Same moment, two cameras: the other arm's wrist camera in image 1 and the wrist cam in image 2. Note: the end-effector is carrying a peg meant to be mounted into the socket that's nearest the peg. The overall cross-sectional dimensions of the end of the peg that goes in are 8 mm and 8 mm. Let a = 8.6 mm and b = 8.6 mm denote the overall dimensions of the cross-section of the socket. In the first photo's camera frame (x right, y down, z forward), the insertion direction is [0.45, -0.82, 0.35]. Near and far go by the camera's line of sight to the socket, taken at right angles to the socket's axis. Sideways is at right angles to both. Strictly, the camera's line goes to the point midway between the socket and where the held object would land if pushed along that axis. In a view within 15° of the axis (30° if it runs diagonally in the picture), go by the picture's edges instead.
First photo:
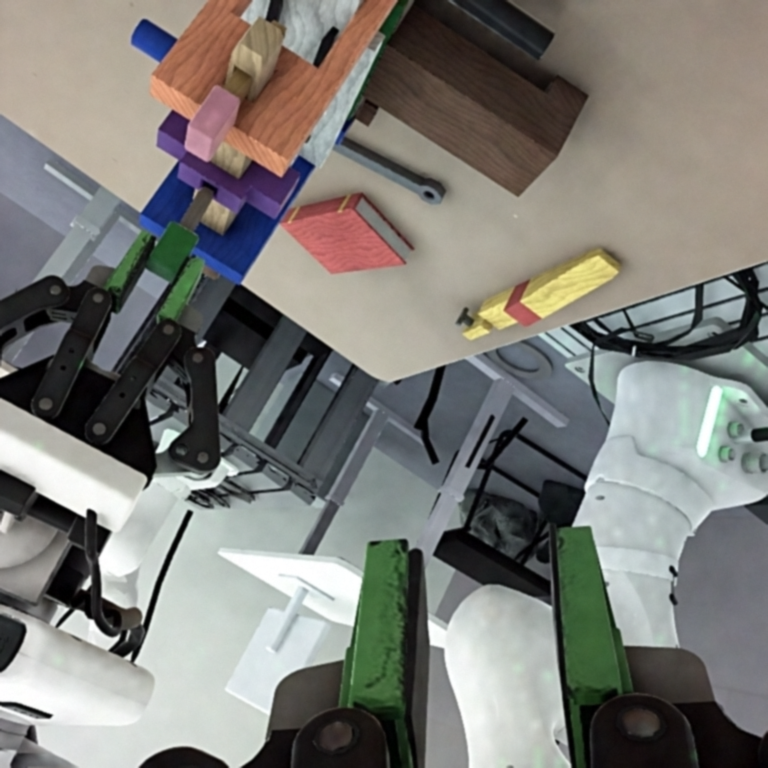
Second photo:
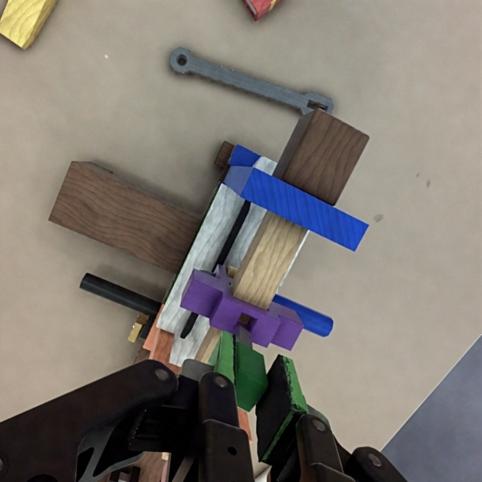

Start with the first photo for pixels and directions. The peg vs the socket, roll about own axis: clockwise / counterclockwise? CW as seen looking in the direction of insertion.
clockwise

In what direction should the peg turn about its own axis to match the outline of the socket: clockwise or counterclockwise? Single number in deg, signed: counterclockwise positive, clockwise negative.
6.6

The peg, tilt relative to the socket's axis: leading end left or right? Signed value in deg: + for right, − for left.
-3.6

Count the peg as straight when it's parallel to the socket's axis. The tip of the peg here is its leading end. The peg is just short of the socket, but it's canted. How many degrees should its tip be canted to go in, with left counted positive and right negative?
-3.6°

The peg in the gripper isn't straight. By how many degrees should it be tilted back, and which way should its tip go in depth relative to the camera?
3.7°, tip toward the camera

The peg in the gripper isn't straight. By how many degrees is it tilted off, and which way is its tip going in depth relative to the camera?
3.7°, tip away from the camera

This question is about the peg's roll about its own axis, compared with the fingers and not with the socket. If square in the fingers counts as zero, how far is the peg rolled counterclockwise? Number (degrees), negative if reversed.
-6.9

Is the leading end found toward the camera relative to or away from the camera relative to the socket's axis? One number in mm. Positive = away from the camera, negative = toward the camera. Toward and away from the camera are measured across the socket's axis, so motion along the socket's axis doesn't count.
-4.3

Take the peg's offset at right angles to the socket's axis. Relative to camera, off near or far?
Near

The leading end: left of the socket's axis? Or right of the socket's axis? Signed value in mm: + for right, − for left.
0.3
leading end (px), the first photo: [208, 190]
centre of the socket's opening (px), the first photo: [209, 188]
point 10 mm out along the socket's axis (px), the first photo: [198, 202]
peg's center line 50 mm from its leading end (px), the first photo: [162, 268]
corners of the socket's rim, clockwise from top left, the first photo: [201, 179], [217, 189], [215, 197], [200, 187]
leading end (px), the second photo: [241, 331]
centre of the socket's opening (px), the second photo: [245, 323]
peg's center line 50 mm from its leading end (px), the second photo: [243, 389]
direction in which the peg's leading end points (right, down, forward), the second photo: [-0.02, -0.22, 0.97]
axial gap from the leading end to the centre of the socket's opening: 3.4 mm
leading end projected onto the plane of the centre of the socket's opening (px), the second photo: [240, 329]
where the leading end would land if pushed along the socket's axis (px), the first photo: [211, 185]
